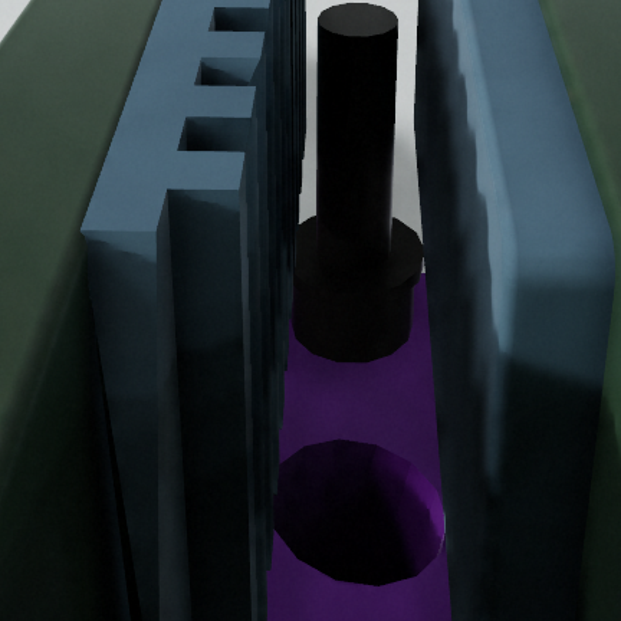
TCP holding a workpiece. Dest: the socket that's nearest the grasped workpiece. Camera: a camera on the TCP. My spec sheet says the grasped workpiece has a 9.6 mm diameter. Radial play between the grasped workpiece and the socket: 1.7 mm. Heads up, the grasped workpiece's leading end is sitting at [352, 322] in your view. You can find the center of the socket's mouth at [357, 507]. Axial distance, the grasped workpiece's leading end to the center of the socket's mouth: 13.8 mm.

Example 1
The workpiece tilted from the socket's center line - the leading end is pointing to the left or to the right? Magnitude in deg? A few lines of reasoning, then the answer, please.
Leading end at [352, 322]
20 mm back along its center line: [357, 62]
If it were straight, that would be at [413, 68]
The difference has a component of 56.0 px to the left
At about 16.02 px/mm, that's 56.0 / 16.02 = 3.5 mm
Its back end leans asin(3.5 / 20) = 10° that way, so its leading end points to the right
=> Right, 10°
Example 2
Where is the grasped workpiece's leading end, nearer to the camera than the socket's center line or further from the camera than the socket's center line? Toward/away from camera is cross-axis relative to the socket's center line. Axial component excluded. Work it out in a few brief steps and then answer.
Leading end at [352, 322], socket at [357, 507]
Gap along the axis ≈ 13.8 mm
Pushed straight in, it lands at [315, 471]
Its miss has a component of 23.2 px further from the camera
Scale that way ≈ 10.55 px/mm
Offset = 23.2 / 10.55 = 2.2 mm
=> Further
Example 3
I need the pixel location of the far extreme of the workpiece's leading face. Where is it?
[362, 284]
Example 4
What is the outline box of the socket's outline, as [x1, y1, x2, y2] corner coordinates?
[267, 439, 446, 586]
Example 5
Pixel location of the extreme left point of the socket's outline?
[269, 482]
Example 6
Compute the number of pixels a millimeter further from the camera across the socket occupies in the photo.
10.8
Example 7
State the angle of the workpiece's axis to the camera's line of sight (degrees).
51°
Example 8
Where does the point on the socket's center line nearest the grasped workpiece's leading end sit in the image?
[397, 356]
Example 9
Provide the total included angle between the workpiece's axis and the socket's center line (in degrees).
10°
